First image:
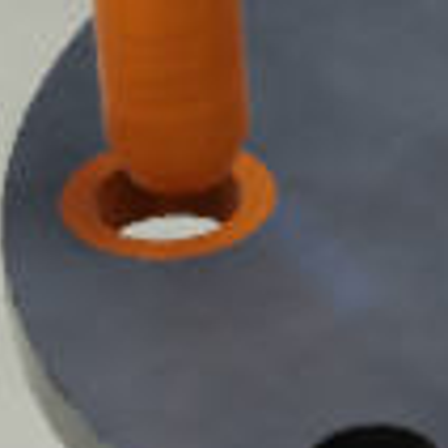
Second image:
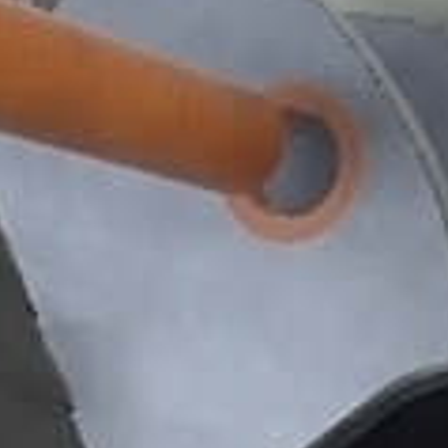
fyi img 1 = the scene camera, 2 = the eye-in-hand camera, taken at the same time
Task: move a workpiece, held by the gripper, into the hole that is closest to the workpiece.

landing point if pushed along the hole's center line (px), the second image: (269, 151)
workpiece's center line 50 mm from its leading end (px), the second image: (21, 71)
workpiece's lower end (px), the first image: (181, 165)
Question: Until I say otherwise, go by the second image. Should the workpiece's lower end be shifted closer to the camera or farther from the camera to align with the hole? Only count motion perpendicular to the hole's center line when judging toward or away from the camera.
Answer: closer
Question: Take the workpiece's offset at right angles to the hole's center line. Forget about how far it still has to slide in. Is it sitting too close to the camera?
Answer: No
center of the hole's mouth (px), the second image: (289, 162)
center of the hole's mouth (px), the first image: (168, 198)
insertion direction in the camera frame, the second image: [0.48, 0.22, 0.85]
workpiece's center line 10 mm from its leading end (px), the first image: (172, 62)
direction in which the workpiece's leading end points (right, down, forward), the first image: [0.05, 0.78, 0.63]
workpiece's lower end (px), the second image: (251, 145)
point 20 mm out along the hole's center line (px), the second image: (209, 139)
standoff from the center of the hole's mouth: 4.7 mm
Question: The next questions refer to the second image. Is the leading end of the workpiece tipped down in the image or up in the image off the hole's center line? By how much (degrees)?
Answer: down, 1°
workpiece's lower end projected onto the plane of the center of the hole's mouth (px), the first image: (184, 214)
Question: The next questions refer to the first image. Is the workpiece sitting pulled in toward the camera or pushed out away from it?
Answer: Pulled in toward the camera, 2.6 mm.
